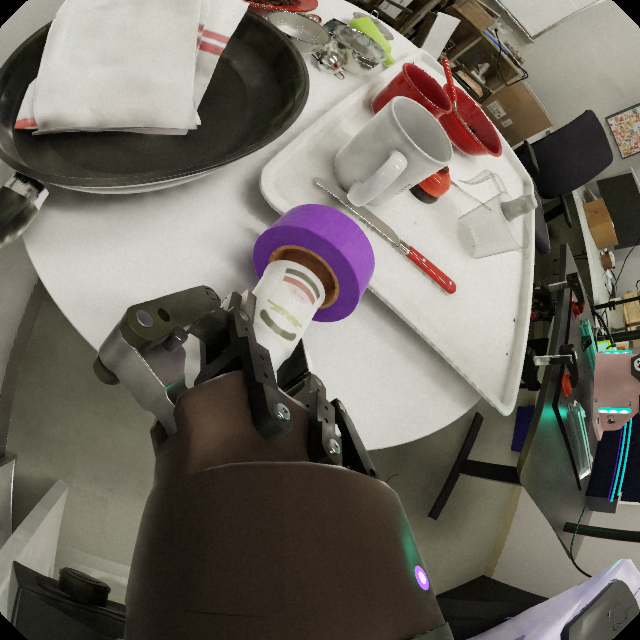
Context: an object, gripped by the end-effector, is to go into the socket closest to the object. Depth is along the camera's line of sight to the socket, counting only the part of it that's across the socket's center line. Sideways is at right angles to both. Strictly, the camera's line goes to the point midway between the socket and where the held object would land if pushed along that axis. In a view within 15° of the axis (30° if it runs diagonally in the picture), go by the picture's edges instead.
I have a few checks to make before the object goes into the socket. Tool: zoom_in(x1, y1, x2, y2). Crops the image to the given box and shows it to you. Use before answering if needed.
zoom_in(230, 210, 380, 360)
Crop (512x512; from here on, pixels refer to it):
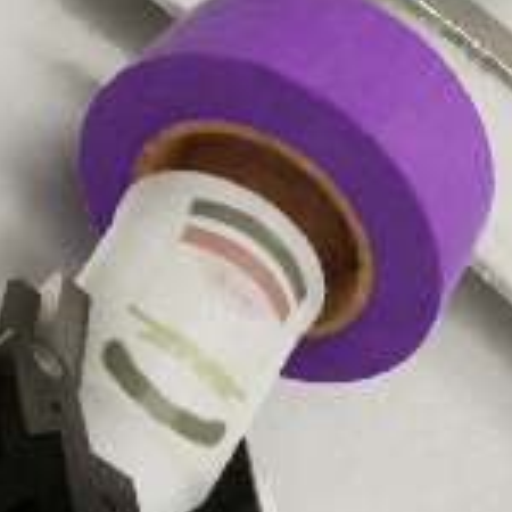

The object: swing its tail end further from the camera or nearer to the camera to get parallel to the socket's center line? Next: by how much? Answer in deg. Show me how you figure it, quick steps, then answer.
Leading end at (220, 255)
30 mm back along its center line: (151, 370)
If it were straight, that would be at (140, 358)
The difference has a component of 3.2 px further from the camera
At about 2.9 px/mm, that's 3.2 / 2.9 = 1.1 mm
Its tail end leans asin(1.1 / 30) = 2° that way, so its leading end points nearer to the camera
Answer: 2 degrees nearer

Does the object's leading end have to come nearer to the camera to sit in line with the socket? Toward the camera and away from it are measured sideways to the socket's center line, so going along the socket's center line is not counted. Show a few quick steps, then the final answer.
Leading end at (220, 255), socket at (246, 236)
Gap along the axis ≈ 4.1 mm
Pushed straight in, it lands at (230, 243)
Its miss has a component of 15.4 px further from the camera
Scale that way ≈ 3.27 px/mm
Offset = 15.4 / 3.27 = 4.7 mm
Answer: Yes

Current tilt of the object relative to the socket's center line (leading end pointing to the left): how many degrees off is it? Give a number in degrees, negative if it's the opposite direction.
5

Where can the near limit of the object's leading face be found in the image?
(266, 197)

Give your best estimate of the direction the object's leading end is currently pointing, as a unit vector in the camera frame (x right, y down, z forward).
[0.37, -0.75, 0.54]

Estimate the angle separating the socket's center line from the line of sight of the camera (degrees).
49
